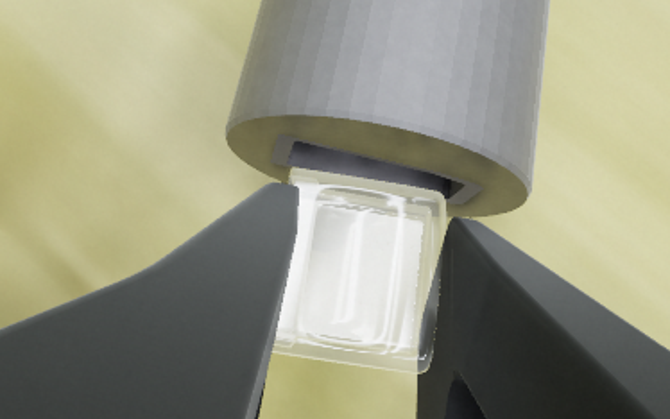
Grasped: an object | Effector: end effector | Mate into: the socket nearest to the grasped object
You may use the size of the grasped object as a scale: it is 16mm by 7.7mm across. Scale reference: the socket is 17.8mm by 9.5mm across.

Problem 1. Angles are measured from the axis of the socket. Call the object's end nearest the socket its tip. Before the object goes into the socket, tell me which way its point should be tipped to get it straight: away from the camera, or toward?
Away
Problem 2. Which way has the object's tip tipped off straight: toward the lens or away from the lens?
Toward the lens, by 2°.
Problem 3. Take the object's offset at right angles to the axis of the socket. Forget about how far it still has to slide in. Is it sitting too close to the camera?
Yes
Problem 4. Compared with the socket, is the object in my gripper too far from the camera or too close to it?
It's too close to the camera.
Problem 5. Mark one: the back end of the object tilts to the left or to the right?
right
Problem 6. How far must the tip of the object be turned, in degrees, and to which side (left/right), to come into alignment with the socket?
3 degrees, right
